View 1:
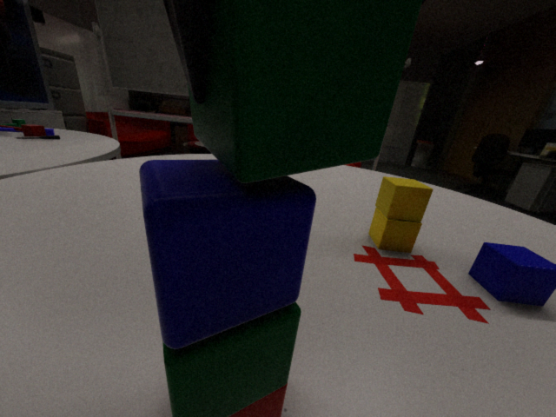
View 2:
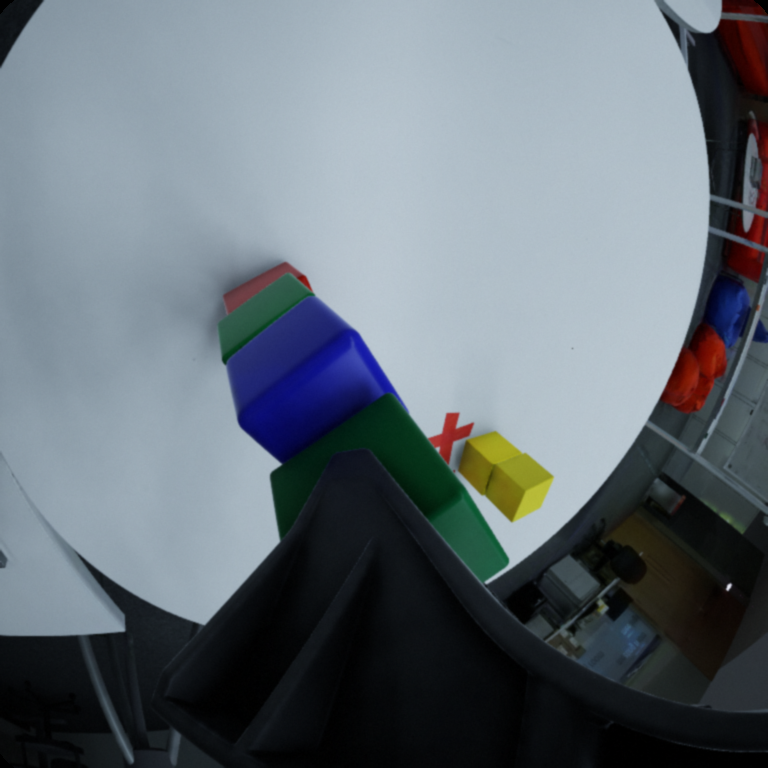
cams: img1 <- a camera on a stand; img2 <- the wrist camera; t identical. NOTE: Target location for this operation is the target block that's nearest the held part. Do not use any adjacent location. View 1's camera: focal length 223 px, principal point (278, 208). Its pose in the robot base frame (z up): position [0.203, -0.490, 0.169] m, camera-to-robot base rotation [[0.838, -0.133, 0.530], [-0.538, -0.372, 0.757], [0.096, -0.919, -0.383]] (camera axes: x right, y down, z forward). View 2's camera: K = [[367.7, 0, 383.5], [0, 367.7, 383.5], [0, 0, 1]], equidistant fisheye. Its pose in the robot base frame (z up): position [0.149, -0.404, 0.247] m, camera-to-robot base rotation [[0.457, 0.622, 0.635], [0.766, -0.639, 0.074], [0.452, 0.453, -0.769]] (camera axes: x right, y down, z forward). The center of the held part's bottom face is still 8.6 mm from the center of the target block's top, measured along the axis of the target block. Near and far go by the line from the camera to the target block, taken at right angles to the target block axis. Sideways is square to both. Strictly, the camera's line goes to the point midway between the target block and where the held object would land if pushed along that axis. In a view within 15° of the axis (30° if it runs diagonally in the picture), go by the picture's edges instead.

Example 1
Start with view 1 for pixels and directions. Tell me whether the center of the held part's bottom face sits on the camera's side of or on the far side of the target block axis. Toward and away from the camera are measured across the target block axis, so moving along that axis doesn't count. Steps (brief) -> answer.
View 1: leading end at (278, 148), target block at (222, 171)
View 2: leading end at (364, 474), target block at (335, 424)
Let g be the gap along the axis, d the offset away from view 1's camera, and s the offset to the right in view 1
s ≈ 19.5 mm
In view 1 it looks 9.0 mm out along the axis: 0.97 g + 0.24 d - 0.03 s = 9.0
In view 2 it looks -1.3 mm across the axis (right is positive): 0.95 d - 0.31 s = -1.3
Solving: g = 8.6 mm, d = 5.0 mm
So: far side
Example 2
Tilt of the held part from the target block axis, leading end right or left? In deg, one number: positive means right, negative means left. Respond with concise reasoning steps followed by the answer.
Leading end at (278, 148)
30 mm back along its center line: (283, 47)
If it were straight, that would be at (288, 51)
The difference has a component of 6.8 px left
At about 3.26 px/mm, that's 6.8 / 3.26 = 2.1 mm
Its tail end leans asin(2.1 / 30) = 4° that way, so its leading end points right
So: 4
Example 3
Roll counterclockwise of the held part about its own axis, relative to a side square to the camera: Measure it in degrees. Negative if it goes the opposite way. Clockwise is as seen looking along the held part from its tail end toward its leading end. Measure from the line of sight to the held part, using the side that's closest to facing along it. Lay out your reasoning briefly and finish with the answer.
Across its leading end, its midline runs from (211, 156) to (330, 142)
Square to the camera, that would run from (211, 145) to (346, 151)
So it's rolled about 30° counterclockwise
So: 30
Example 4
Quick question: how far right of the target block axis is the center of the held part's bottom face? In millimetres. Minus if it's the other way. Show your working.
Leading end at (278, 148), target block at (222, 171)
Gap along the axis ≈ 8.6 mm
Pushed straight on, it lands at (276, 171)
Its miss has a component of 54.0 px right
Scale that way ≈ 2.77 px/mm
Offset = 54.0 / 2.77 = 19.5 mm
So: 19.5
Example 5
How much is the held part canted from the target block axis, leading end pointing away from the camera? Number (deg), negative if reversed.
8
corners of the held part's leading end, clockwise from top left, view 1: (194, 138), (297, 130), (380, 160), (240, 187)
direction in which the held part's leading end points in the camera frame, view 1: [-0.04, 0.86, 0.51]
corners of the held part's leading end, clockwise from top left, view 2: (267, 471), (388, 388), (445, 472), (345, 538)
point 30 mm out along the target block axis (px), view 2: (372, 480)
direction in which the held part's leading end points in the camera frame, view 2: [-0.32, -0.43, 0.84]
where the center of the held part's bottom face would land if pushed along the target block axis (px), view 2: (354, 459)
